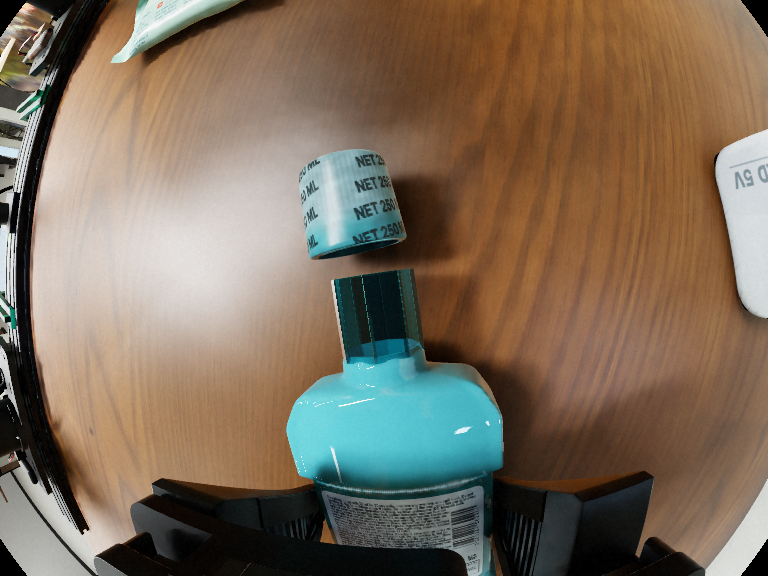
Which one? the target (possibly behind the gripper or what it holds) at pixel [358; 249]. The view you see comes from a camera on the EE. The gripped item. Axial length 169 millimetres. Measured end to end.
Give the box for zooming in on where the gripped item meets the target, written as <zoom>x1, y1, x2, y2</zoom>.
<zoom>180, 150, 540, 510</zoom>
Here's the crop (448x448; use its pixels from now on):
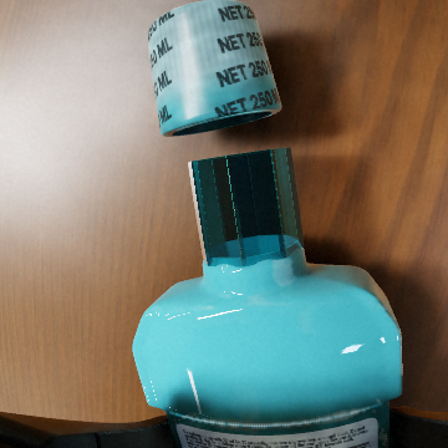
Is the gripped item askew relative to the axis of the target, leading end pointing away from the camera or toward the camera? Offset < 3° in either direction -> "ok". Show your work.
If it were straight, the gripped item would be seen about 89° from end-on
It's seen about 89° from end-on
Its rear end leans 89 - 89 = 0°
=> ok
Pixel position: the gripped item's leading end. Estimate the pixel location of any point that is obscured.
(237, 154)
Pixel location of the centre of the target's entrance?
(222, 123)
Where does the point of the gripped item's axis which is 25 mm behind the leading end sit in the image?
(252, 248)
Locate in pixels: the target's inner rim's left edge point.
(172, 135)
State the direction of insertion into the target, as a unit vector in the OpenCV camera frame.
[-0.21, -0.98, -0.04]
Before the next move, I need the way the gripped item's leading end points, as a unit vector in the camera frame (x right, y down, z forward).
[-0.15, -0.99, -0.03]
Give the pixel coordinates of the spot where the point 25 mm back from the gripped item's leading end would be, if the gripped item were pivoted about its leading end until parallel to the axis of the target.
(258, 247)
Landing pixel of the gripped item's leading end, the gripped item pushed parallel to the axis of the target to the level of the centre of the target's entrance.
(230, 120)
